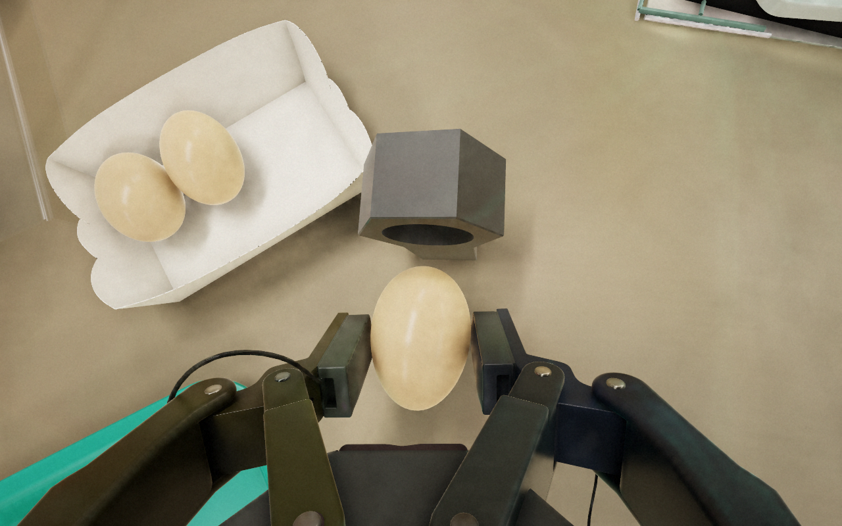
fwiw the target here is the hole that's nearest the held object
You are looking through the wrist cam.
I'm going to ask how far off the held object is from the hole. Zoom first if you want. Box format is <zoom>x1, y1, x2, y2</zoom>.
<zoom>300, 180, 560, 440</zoom>
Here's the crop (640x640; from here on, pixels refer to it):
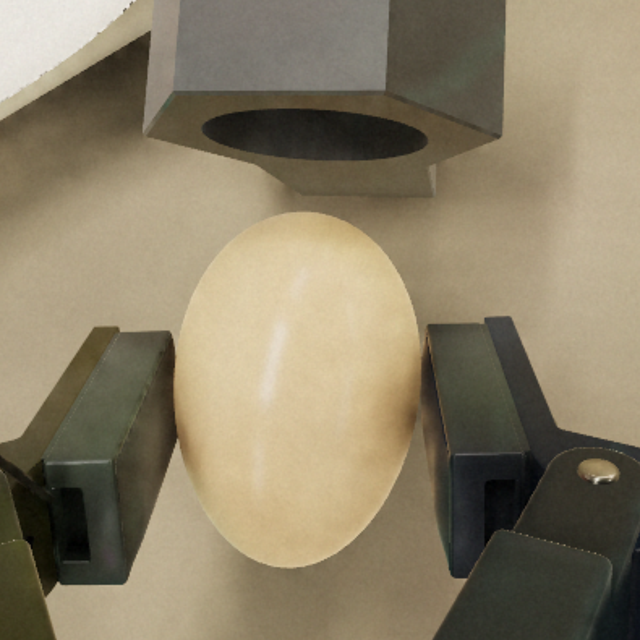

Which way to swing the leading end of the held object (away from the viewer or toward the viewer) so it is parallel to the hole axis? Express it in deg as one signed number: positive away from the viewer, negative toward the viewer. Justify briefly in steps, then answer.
If it were straight, the held object would be seen about 82° from end-on
It's seen about 75° from end-on
Its back end leans 82 - 75 = 7° toward the viewer, so its leading end points away from the viewer
=> -7

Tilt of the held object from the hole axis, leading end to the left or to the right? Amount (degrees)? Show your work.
Leading end at x=310, y=215
50 mm back along its center line: x=287, y=504
If it were straight, that would be at x=294, y=501
The difference has a component of 6.2 px to the left
At about 5.89 px/mm, that's 6.2 / 5.89 = 1.1 mm
Its back end leans asin(1.1 / 50) = 1° that way, so its leading end points to the right
=> 1° right

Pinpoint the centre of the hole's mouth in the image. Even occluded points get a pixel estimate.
x=314, y=137

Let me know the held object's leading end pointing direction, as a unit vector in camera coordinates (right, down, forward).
[0.08, -0.96, 0.26]

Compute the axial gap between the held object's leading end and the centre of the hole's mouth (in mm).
14.2

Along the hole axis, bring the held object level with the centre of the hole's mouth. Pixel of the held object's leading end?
x=314, y=138
